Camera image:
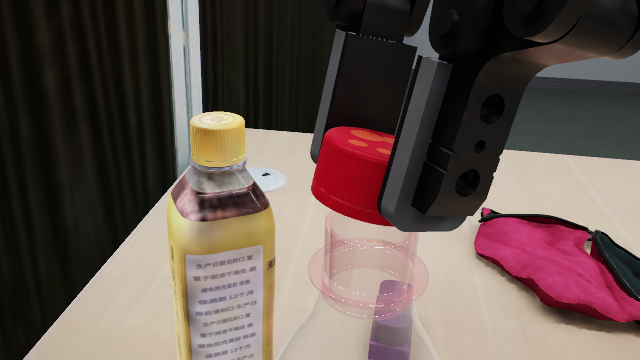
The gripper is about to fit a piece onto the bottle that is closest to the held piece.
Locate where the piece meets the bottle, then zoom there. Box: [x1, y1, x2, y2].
[260, 110, 480, 330]
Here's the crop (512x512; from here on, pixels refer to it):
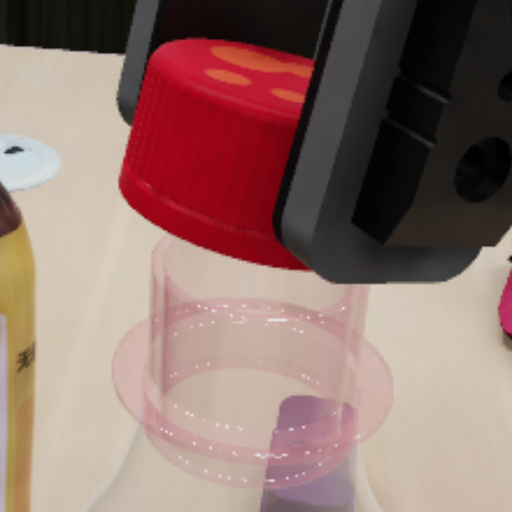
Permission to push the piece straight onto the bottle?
Not yet. Swing the piece's rear end 10 degrees left and 7 degrees to the near side, pivoting on its leading end. Move the piece 2 mm right and 1 mm to the far side. Then push it straight on.
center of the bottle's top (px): (260, 261)
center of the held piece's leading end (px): (247, 212)
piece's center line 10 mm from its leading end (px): (270, 128)
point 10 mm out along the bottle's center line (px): (268, 181)
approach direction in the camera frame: [-0.05, 0.91, 0.42]
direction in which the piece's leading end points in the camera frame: [-0.23, 0.92, 0.31]
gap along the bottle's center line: 7 mm
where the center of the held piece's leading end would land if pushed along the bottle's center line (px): (242, 264)
